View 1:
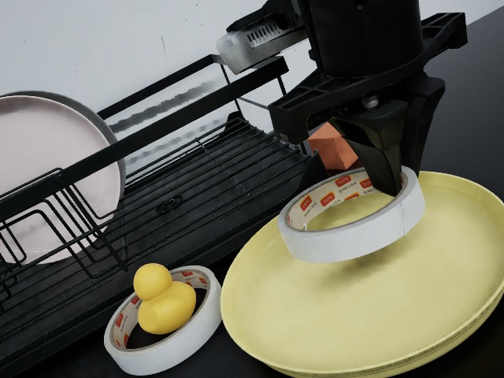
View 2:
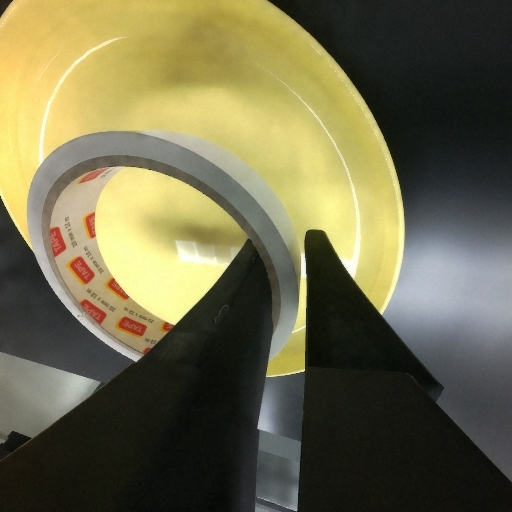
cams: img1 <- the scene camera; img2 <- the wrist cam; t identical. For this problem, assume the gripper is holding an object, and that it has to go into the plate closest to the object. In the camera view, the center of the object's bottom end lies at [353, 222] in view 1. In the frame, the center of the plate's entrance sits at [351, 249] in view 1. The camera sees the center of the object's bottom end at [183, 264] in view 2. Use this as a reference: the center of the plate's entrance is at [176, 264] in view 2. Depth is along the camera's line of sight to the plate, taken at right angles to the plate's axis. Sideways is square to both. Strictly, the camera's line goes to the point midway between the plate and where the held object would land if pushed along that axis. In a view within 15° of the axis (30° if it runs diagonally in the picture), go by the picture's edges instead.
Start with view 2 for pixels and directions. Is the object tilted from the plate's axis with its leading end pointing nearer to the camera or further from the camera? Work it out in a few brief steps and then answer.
If it were straight, the object would be seen about 48° from end-on
It's seen about 42° from end-on
Its tail end leans 48 - 42 = 6° nearer to the camera, so its leading end points further from the camera
So: further
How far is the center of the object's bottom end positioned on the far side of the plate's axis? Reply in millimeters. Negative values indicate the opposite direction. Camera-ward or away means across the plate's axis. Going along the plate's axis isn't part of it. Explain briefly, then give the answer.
View 2: leading end at [183, 264], plate at [176, 264]
View 1: leading end at [353, 222], plate at [351, 249]
Let g be the gap along the axis, d the offset away from view 2's camera, and s the offset to the right in view 2
s ≈ 2.4 mm
In view 2 it looks -1.8 mm out along the axis: 0.76 g + 0.65 d - 0.01 s = -1.8
In view 1 it looks 15.6 mm out along the axis: 0.82 g - 0.52 d - 0.23 s = 15.6
Solving: g = 10.3 mm, d = -14.8 mm
So: -14.8
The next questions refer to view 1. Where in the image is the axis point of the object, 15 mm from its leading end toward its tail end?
[345, 202]
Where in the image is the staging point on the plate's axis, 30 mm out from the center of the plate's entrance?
[335, 211]
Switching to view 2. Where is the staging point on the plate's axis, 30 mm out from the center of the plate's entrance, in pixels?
[133, 312]
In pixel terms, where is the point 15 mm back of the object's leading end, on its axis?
[162, 286]
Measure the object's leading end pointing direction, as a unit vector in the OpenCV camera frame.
[0.21, -0.48, 0.85]
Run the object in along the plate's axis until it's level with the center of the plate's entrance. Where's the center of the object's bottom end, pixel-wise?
[195, 250]
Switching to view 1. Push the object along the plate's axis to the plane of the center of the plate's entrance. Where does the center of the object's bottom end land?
[358, 234]
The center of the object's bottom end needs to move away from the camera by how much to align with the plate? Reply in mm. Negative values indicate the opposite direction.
-12.6
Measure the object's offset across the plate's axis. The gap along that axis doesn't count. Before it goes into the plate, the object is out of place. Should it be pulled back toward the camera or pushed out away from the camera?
Pulled back
